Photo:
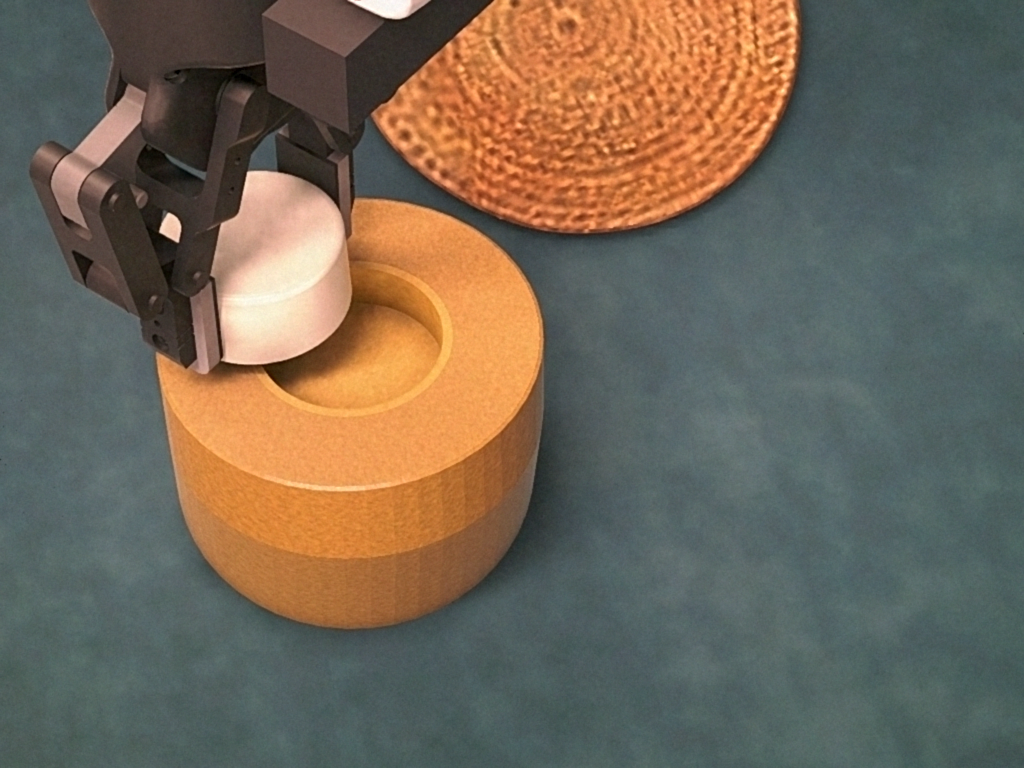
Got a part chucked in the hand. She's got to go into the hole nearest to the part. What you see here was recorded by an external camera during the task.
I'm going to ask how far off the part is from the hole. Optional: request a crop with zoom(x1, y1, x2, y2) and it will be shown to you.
zoom(0, 60, 590, 650)
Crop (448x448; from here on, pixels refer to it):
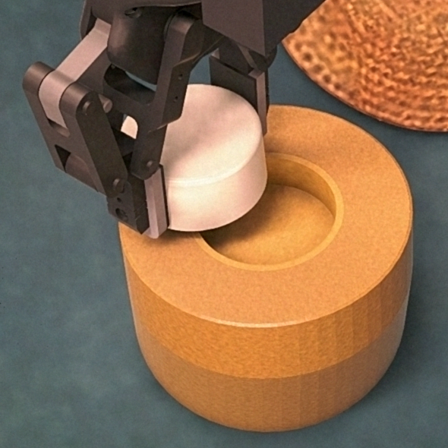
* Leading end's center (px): [197, 180]
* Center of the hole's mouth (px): [265, 210]
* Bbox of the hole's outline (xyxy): [195, 157, 336, 265]
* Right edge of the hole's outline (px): [336, 203]
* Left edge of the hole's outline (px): [194, 217]
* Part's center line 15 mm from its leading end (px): [193, 153]
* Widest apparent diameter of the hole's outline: 142 px
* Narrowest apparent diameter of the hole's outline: 106 px
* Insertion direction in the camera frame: [0.01, 0.64, 0.77]
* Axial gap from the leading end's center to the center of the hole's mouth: 10.6 mm
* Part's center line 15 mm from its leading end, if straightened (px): [194, 154]
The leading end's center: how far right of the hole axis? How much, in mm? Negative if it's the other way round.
-25.3
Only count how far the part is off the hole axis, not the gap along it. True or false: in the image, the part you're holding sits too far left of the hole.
True
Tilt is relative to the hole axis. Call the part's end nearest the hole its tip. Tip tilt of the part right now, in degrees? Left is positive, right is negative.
-1.6°
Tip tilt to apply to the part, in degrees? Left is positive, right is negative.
+1.6°
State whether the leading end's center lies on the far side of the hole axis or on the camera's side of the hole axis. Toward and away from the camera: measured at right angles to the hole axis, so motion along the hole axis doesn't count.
Far side
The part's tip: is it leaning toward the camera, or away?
toward
